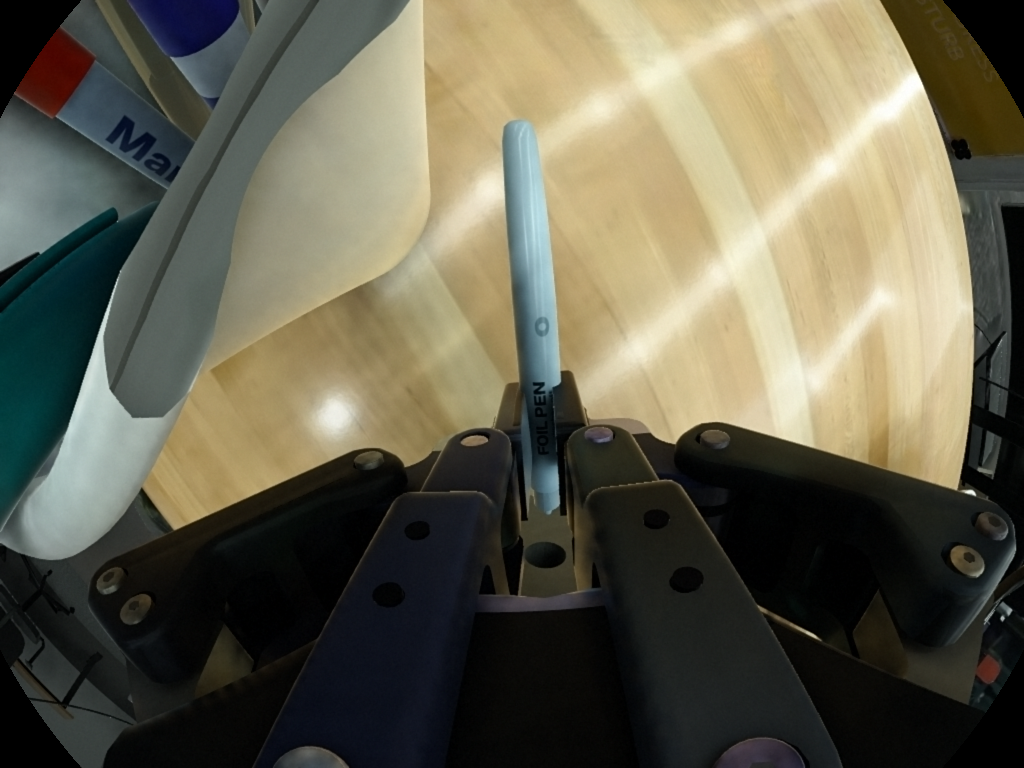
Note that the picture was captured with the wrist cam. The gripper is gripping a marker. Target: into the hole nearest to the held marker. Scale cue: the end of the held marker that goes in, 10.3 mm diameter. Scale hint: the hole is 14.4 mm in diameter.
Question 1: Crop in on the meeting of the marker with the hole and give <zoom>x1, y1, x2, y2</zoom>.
<zoom>450, 400, 690, 640</zoom>
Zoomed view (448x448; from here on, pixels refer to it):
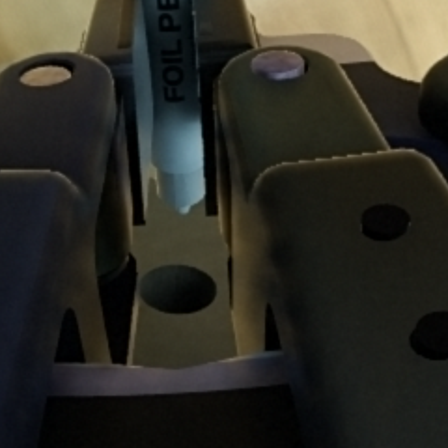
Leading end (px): (182, 211)
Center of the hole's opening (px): (177, 288)
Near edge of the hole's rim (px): (175, 314)
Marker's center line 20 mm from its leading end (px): (178, 127)
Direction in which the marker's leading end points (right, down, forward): [0.10, 0.87, 0.49]

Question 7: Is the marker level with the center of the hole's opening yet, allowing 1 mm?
No
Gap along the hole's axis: 16.1 mm
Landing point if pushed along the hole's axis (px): (178, 281)
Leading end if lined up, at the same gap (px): (182, 218)
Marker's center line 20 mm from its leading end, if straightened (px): (188, 110)

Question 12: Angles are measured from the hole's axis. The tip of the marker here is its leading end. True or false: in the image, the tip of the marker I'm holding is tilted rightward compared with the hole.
True

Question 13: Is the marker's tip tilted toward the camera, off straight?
No.

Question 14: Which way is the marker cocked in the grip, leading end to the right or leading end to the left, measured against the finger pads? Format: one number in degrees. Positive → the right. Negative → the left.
-1

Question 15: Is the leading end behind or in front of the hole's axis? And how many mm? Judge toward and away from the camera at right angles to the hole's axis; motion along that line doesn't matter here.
Behind, 2.0 mm

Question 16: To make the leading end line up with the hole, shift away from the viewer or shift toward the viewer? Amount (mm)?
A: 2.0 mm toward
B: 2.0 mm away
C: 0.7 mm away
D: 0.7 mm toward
A
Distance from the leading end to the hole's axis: 2.0 mm
